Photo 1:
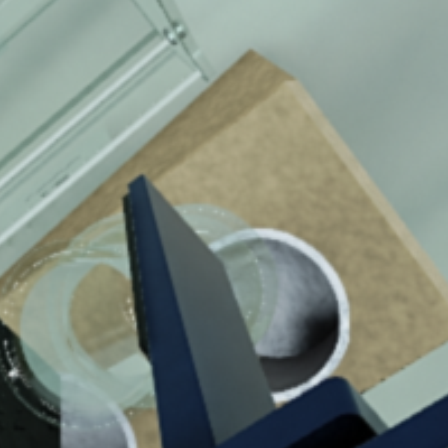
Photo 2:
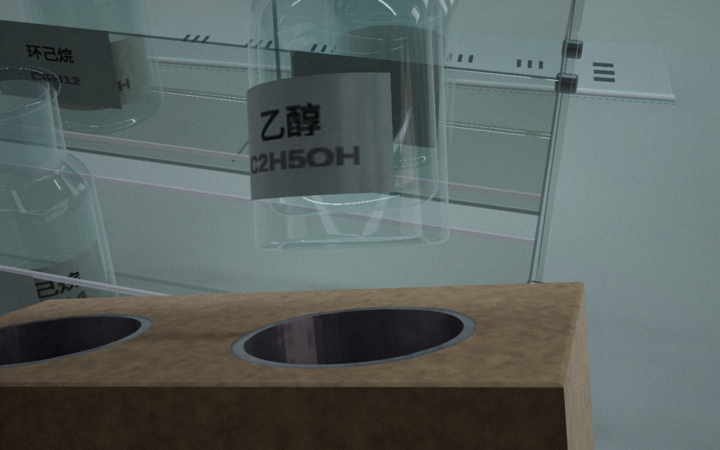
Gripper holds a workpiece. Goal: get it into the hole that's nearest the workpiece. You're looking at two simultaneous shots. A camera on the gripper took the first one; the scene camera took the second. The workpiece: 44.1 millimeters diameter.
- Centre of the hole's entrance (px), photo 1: (259, 317)
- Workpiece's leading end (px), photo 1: (198, 285)
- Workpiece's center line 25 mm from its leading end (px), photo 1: (173, 295)
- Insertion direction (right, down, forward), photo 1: [0.28, -0.20, 0.94]
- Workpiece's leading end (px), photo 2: (353, 246)
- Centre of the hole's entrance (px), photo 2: (354, 333)
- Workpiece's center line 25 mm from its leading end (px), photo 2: (349, 135)
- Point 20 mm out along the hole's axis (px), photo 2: (345, 236)
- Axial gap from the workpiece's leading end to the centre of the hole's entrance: 15.3 mm
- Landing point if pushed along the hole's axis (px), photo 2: (359, 313)
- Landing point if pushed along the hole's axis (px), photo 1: (209, 274)
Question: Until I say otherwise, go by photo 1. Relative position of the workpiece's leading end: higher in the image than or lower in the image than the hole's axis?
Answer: Higher
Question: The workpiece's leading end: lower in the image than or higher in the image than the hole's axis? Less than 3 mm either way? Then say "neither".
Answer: Higher
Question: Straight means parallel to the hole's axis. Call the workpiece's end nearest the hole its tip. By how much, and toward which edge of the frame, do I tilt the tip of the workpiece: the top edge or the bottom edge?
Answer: 6° toward the top edge
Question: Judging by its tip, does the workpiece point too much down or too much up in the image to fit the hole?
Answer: down
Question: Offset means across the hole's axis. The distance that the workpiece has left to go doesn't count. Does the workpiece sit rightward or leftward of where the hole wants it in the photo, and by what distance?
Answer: Leftward, 14.6 mm
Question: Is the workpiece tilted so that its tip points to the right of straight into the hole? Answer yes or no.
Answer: yes
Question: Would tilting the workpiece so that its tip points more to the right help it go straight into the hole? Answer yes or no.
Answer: no
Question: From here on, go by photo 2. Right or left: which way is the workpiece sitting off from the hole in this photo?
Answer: right
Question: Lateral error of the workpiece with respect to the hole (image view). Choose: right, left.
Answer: Right
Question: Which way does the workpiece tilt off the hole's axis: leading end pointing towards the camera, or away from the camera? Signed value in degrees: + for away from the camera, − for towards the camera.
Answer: -6
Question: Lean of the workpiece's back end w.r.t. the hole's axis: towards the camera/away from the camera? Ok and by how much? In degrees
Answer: 6° away
